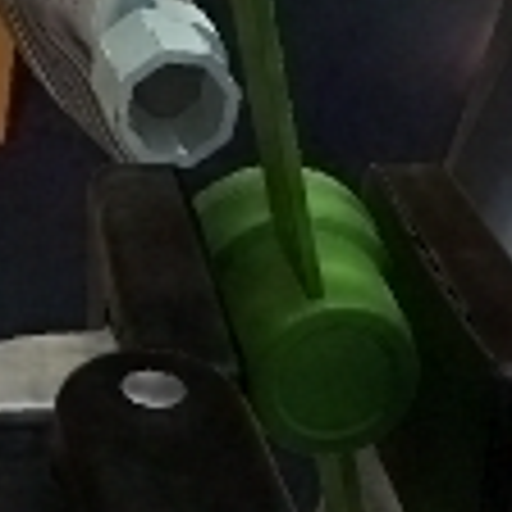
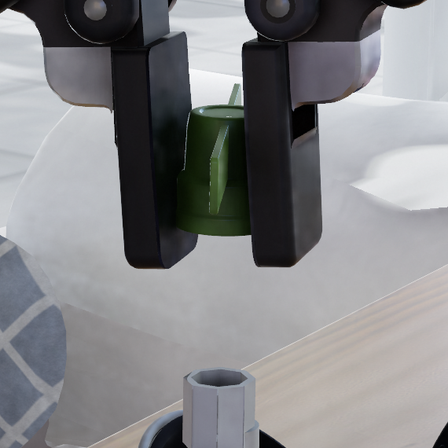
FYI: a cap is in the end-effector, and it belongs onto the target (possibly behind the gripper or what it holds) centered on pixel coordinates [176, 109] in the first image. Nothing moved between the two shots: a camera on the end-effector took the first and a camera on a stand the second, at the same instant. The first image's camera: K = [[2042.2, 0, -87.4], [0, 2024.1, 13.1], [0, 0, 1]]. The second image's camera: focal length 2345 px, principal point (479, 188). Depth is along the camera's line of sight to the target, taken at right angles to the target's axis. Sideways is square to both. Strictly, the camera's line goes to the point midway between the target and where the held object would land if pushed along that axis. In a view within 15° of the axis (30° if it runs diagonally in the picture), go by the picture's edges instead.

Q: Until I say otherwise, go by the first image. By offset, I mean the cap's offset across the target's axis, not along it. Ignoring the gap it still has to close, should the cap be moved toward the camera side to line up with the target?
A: Yes
